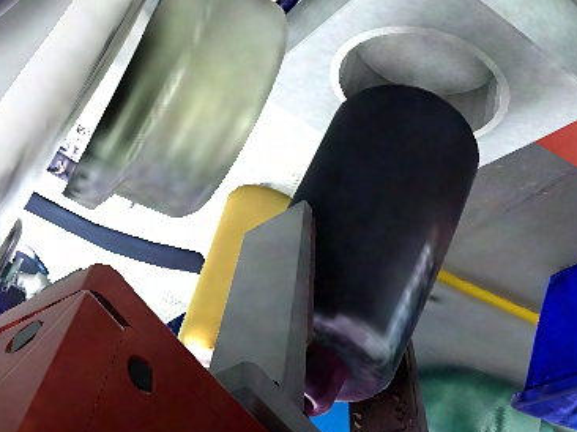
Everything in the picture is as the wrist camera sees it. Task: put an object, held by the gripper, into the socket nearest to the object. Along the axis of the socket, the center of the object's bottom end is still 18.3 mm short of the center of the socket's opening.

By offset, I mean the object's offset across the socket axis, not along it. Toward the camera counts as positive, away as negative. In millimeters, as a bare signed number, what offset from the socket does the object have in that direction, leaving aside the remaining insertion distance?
-6.7

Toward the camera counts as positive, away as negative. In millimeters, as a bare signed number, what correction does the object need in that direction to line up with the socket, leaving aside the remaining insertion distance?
6.7

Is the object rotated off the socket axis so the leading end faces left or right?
Right

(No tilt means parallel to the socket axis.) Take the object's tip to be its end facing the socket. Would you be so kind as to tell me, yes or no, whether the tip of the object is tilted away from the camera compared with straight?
Yes

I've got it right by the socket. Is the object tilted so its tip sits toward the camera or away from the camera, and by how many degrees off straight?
Tip away from the camera, 14°
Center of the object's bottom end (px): (406, 141)
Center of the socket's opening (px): (418, 90)
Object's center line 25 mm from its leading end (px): (386, 189)
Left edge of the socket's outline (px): (338, 72)
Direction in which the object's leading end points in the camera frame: [0.38, -0.52, 0.77]
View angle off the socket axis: 52°
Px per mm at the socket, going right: 2.8
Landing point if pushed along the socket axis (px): (415, 101)
